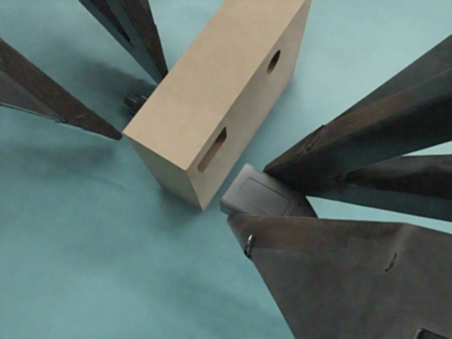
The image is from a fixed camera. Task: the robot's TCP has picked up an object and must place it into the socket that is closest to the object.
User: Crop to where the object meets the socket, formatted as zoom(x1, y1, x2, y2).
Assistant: zoom(150, 70, 330, 250)
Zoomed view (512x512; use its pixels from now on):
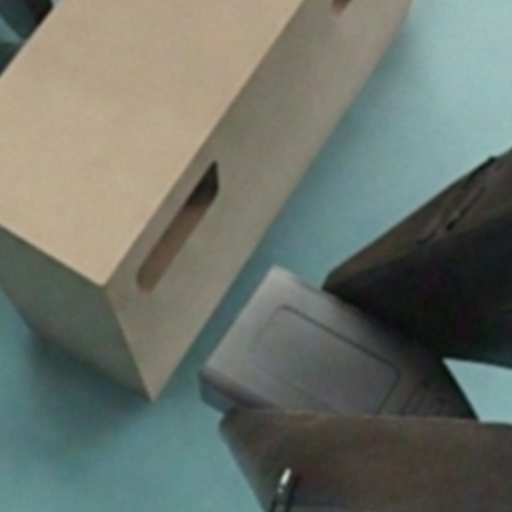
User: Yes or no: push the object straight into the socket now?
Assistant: No. Swing the object's rear end 4 degrees away from the camera, pivoting on its leading end. Turn it 7 degrees counterclockwise, as seen from its rear end. Move the object 7.3 mm up in the image and 9.4 mm away from the camera. Then guide it straight in.
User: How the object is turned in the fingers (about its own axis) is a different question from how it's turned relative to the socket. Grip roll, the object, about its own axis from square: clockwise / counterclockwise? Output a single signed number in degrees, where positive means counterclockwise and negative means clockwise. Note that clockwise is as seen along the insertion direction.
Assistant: -1
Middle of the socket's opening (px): (179, 231)
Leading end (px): (233, 330)
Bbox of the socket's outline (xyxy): [134, 155, 219, 303]
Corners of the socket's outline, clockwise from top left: (216, 155), (219, 192), (143, 303), (134, 274)
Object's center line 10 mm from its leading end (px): (305, 371)
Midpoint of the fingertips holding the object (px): (311, 368)
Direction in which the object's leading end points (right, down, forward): [-0.84, -0.47, 0.27]
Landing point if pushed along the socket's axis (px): (133, 270)
